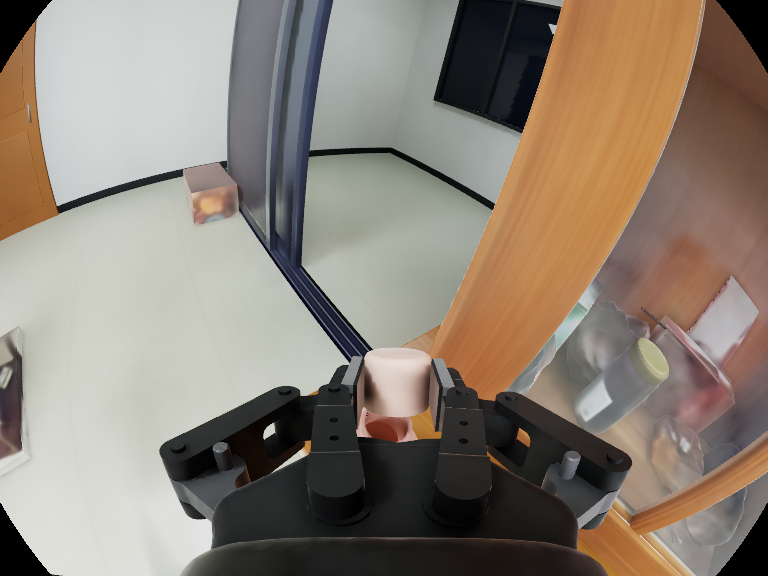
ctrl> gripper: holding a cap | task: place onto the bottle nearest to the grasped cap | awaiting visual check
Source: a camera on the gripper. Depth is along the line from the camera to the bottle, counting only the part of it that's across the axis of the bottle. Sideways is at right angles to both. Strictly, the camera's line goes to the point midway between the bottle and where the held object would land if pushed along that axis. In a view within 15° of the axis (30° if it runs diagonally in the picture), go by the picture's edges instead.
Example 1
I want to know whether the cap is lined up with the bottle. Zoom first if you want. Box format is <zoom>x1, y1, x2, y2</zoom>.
<zoom>310, 290, 460, 440</zoom>
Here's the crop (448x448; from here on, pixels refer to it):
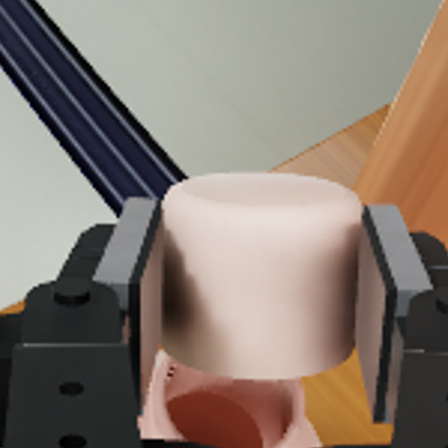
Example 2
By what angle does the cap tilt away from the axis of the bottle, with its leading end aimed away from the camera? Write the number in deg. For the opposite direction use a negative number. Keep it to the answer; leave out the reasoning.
-36
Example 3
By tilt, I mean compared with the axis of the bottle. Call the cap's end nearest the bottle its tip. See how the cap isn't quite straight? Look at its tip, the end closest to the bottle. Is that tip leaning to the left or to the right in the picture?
Right
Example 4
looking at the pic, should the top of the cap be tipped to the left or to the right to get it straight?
right
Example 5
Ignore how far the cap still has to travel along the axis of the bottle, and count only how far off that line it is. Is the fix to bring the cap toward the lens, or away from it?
Toward the lens, 1.5 mm.
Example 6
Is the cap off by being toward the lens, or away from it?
Away from the lens, 1.5 mm.
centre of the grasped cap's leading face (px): (257, 341)
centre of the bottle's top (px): (230, 396)
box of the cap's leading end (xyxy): [160, 309, 354, 379]
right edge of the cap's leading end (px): (354, 349)
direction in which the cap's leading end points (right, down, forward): [-0.03, 1.00, -0.01]
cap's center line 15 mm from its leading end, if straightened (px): (278, 299)
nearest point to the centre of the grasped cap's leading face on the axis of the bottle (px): (255, 348)
